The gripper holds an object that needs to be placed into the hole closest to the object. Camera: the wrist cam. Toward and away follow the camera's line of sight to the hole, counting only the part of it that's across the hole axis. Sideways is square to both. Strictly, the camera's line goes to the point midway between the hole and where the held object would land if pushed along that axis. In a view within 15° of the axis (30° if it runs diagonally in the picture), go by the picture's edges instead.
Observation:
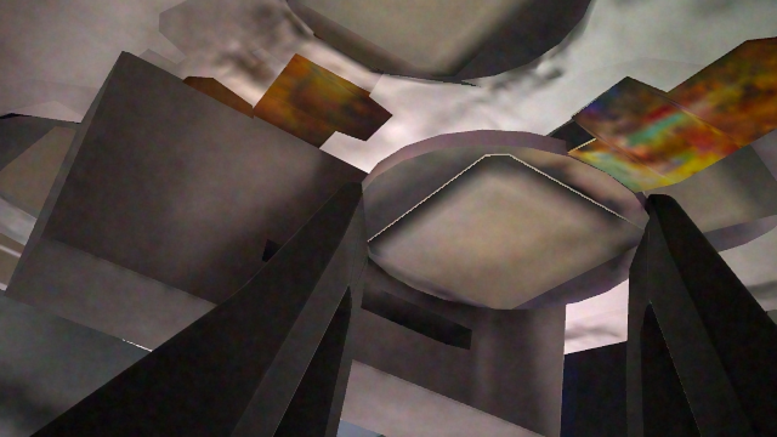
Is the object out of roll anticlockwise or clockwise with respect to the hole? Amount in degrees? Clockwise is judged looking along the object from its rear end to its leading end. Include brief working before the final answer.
Across its leading end, its midline runs from (380, 267) to (456, 299)
Matched to the hole, that would run from (380, 266) to (456, 300)
So it's rolled about 0°
Answer: 0 deg
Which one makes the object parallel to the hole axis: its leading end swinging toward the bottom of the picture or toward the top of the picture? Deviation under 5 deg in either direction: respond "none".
none
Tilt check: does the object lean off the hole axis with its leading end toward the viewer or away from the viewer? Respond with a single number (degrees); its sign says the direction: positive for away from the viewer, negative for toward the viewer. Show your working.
If it were straight, the object would be seen about 41° from end-on
It's seen about 39° from end-on
Its rear end leans 41 - 39 = 2° toward the viewer, so its leading end points away from the viewer
Answer: 2
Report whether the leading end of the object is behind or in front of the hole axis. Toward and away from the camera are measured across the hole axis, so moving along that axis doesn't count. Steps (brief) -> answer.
Leading end at (419, 283), hole at (373, 299)
Gap along the axis ≈ 1.7 mm
Pushed straight in, it lands at (413, 287)
Its miss has a component of 40.9 px away from the viewer
Scale that way ≈ 4.92 px/mm
Offset = 40.9 / 4.92 = 8.3 mm
Answer: behind
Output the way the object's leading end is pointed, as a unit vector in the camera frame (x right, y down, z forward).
[-0.51, 0.39, 0.76]
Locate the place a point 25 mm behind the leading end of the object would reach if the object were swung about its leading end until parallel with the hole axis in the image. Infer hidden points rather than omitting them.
(521, 224)
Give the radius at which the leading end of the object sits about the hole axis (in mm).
8.5 mm
